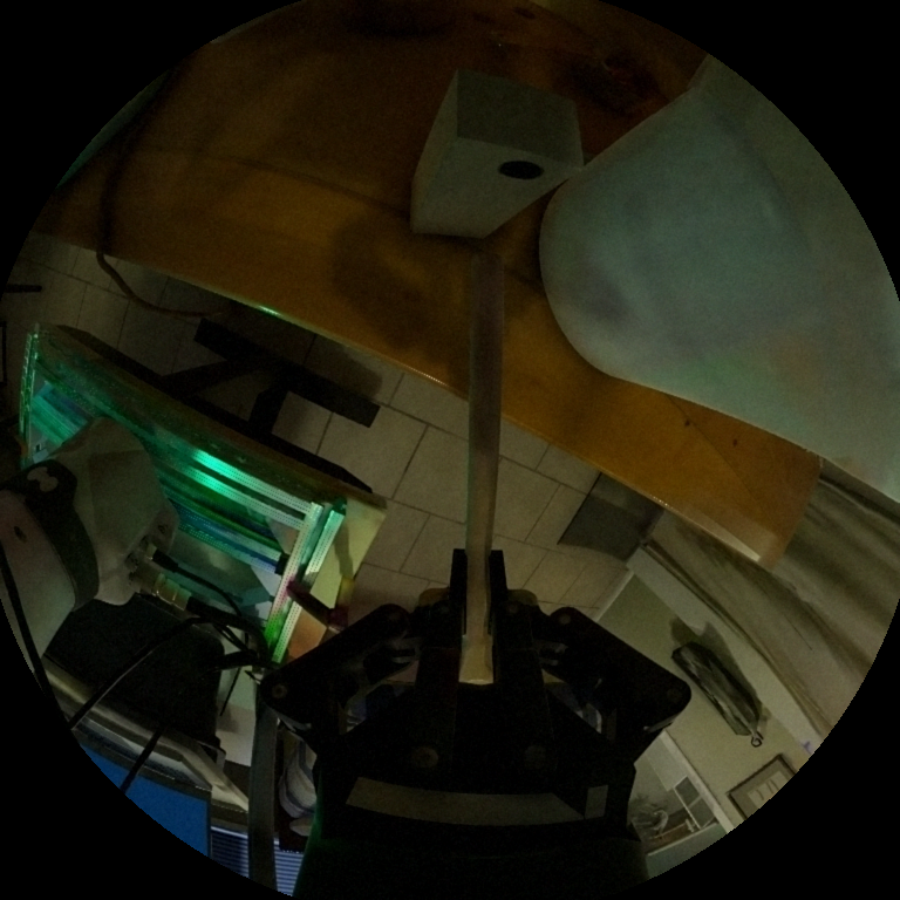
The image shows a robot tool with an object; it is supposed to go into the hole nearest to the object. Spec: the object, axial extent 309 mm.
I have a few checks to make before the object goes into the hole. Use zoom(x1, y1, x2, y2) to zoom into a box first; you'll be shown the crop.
zoom(390, 130, 630, 370)
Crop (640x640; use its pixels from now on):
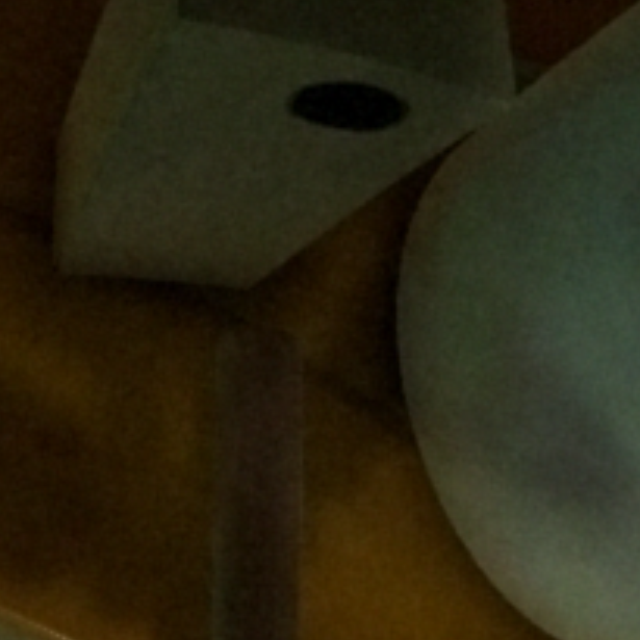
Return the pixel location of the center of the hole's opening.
(347, 108)
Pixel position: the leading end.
(259, 328)
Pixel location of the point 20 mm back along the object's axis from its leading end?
(260, 467)
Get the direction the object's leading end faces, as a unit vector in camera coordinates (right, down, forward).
[0.00, -0.95, -0.32]
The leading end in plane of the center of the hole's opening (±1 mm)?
No
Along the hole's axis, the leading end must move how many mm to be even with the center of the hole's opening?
31.5 mm
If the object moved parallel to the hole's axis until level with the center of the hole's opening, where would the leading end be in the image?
(259, 135)
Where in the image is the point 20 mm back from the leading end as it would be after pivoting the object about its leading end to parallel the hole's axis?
(257, 467)
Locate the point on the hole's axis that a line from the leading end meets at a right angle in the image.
(352, 313)
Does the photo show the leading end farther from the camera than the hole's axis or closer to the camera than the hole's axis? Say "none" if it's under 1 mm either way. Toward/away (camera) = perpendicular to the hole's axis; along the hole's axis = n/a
Farther
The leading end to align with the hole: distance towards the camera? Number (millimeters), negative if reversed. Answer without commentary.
9.1
